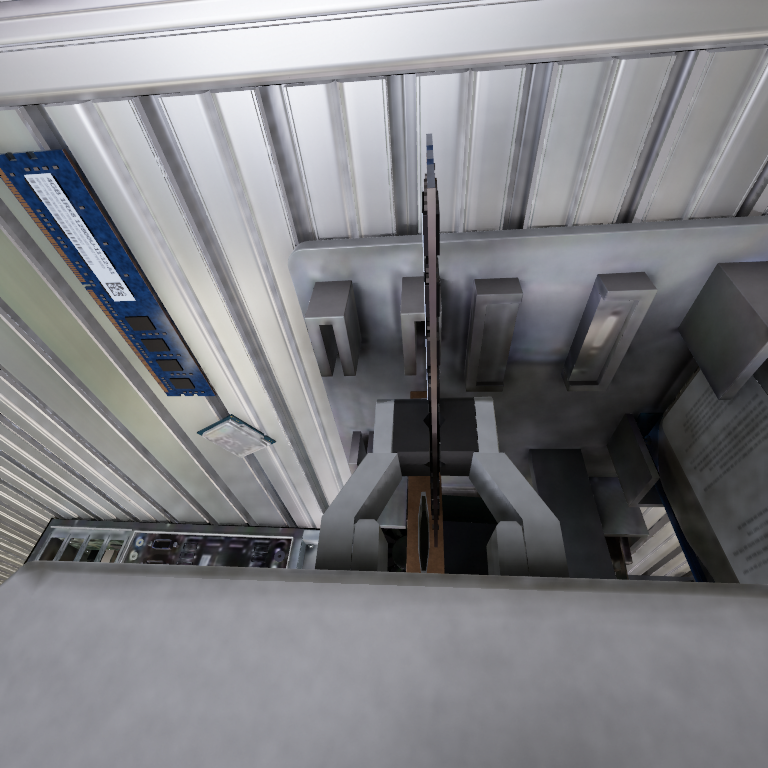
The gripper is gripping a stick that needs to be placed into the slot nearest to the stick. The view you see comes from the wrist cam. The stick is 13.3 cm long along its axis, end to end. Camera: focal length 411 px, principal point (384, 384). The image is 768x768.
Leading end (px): (435, 511)
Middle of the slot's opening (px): (423, 531)
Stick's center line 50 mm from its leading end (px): (434, 436)
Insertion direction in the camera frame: [0.09, 0.65, 0.75]
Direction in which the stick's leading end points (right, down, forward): [0.09, 0.70, 0.71]
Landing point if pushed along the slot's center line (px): (435, 515)
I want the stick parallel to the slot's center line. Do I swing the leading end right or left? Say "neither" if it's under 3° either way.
neither
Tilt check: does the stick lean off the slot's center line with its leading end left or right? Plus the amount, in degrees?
Right, 1°
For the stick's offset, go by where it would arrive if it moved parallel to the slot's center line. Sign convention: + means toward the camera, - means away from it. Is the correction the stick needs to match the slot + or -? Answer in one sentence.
The correction is +.
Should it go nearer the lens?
Yes
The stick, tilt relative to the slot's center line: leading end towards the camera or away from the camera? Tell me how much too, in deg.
Towards, 4°
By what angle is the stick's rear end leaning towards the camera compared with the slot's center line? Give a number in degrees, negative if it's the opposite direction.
-4
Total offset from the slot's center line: 8 mm
